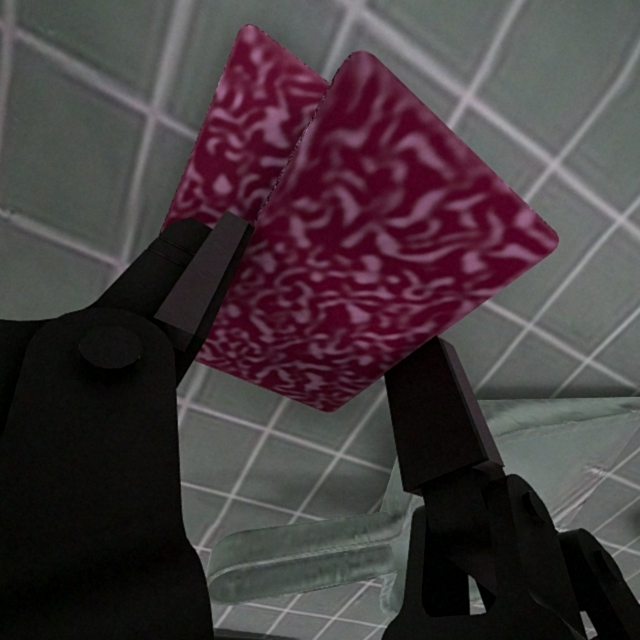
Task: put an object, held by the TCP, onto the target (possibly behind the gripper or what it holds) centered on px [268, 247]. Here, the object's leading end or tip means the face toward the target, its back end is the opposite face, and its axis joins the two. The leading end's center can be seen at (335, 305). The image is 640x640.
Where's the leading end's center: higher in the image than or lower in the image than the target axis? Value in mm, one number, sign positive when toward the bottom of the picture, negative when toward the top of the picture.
+12.2

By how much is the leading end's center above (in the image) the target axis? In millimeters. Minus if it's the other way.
-12.2

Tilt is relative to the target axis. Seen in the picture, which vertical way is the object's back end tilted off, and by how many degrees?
Down, 17.7°

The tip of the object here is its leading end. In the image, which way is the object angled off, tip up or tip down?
Tip up

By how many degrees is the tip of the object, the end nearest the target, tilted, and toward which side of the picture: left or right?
6.3° to the right

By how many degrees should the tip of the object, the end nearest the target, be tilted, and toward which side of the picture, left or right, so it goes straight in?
6.3° to the left

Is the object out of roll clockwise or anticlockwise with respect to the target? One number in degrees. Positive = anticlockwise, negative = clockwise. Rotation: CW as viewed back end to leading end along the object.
-1.4

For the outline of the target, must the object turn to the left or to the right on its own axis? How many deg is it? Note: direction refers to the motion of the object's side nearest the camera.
1.4° left
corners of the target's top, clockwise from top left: (249, 15), (433, 165), (279, 389), (123, 319)
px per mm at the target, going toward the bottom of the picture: 3.3
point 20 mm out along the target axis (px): (261, 263)
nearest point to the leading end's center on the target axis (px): (262, 261)
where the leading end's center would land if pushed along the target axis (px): (328, 284)
